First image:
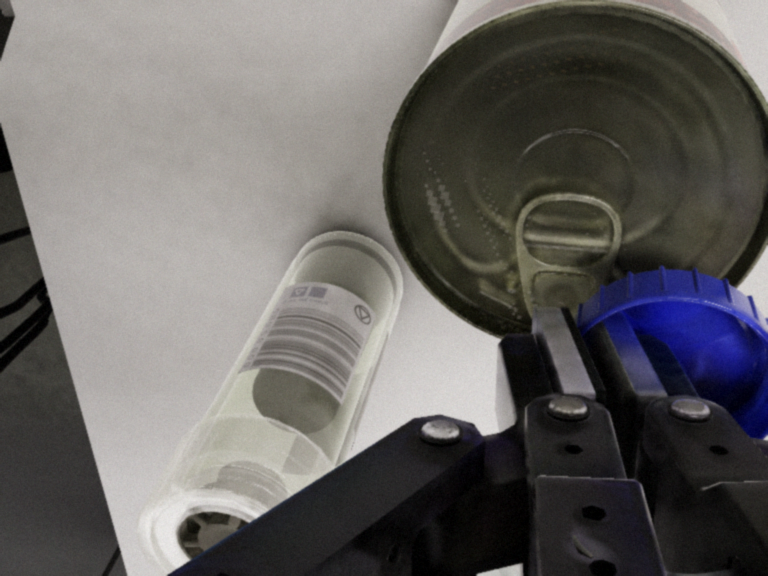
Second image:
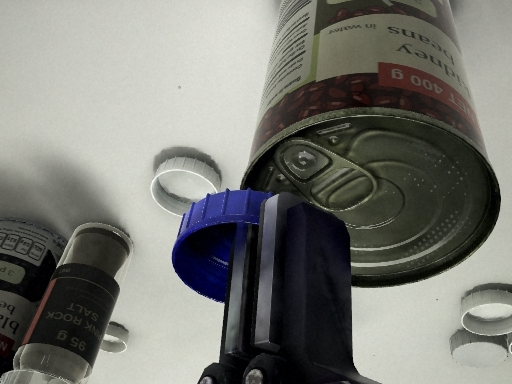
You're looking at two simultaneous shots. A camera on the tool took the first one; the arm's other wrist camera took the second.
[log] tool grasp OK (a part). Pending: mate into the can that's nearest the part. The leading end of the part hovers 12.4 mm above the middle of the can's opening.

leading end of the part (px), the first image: (665, 353)
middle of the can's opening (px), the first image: (572, 198)
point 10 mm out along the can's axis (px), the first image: (570, 223)
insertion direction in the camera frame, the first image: [0.21, -0.54, 0.81]
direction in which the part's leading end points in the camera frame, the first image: [0.22, -0.51, 0.83]
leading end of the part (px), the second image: (249, 234)
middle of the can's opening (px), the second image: (363, 215)
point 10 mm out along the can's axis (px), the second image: (364, 241)
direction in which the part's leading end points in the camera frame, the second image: [0.09, -0.73, 0.68]
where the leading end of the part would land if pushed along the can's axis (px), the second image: (254, 202)
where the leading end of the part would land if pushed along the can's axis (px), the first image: (661, 316)
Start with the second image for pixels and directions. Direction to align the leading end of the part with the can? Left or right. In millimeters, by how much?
right, 32.3 mm
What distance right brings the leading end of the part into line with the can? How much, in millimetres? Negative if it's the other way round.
32.3
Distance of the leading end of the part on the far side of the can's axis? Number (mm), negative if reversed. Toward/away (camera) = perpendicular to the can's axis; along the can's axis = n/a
-1.7
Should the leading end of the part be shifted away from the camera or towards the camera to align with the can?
away
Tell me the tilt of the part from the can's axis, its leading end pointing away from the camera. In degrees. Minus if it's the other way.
-1
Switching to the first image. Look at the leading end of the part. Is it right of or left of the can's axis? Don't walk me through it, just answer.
right
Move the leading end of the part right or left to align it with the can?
left
